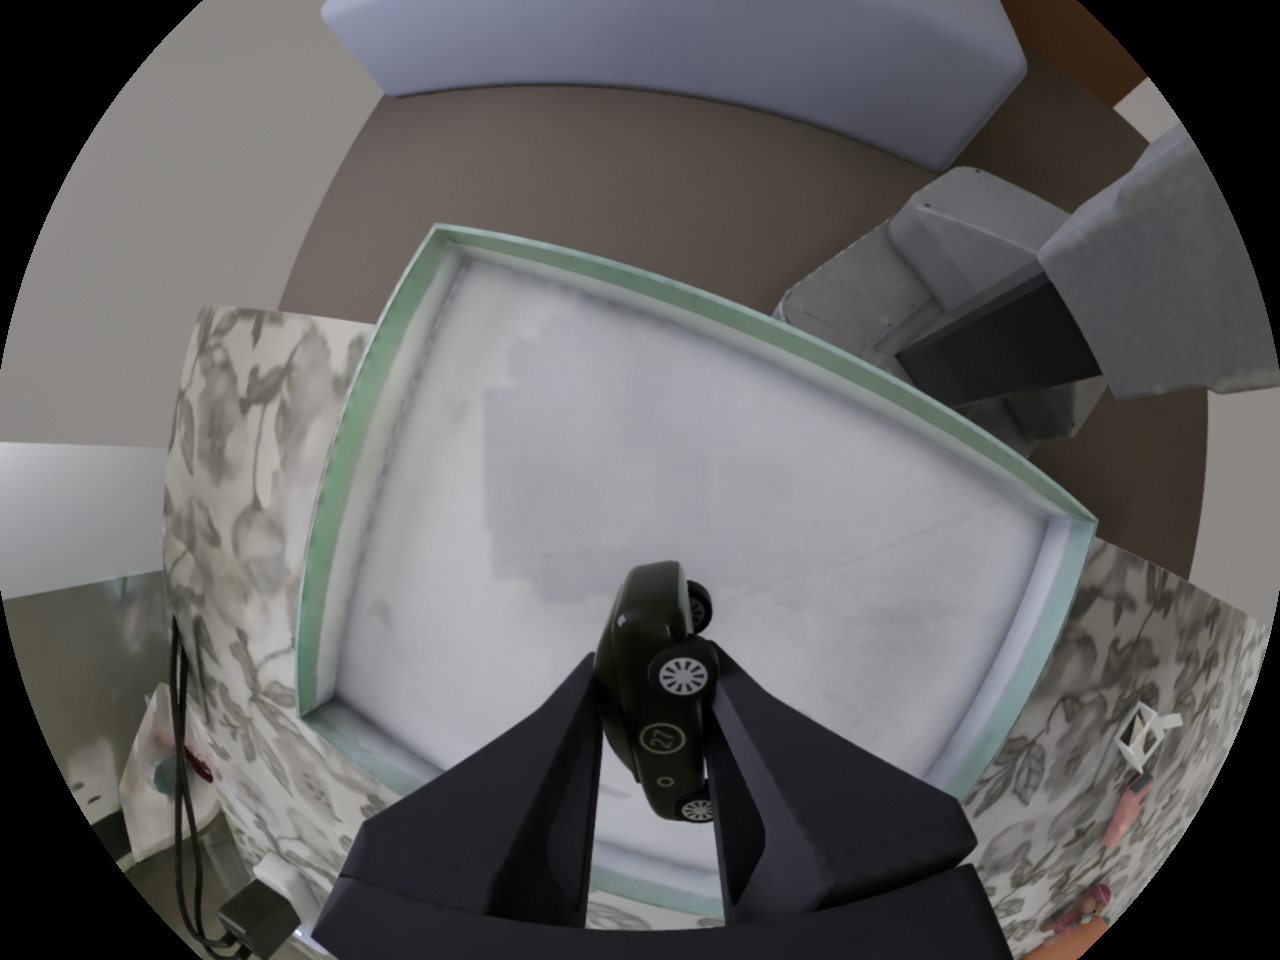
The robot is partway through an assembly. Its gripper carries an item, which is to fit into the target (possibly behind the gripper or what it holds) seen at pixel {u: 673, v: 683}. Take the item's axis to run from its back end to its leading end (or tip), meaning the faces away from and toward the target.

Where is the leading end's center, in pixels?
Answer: (682, 672)
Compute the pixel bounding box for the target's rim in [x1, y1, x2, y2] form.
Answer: [291, 223, 1096, 928]
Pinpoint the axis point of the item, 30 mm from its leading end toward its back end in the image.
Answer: (680, 750)
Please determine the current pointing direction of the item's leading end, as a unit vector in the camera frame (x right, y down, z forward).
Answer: [0.09, -0.21, 0.97]
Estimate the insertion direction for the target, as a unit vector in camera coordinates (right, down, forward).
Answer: [0.08, -0.02, 1.00]
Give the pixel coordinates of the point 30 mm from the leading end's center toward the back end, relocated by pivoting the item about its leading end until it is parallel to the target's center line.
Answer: (682, 730)
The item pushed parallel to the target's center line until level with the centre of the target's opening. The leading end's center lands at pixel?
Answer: (681, 645)
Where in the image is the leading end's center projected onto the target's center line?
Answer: (672, 713)
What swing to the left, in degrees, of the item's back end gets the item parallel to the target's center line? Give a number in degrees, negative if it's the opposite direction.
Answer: -1
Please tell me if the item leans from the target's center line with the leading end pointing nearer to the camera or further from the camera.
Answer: nearer
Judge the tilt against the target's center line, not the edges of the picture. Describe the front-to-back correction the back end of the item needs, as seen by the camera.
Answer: Leaning toward the camera
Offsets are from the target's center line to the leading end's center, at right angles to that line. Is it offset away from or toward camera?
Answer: Toward
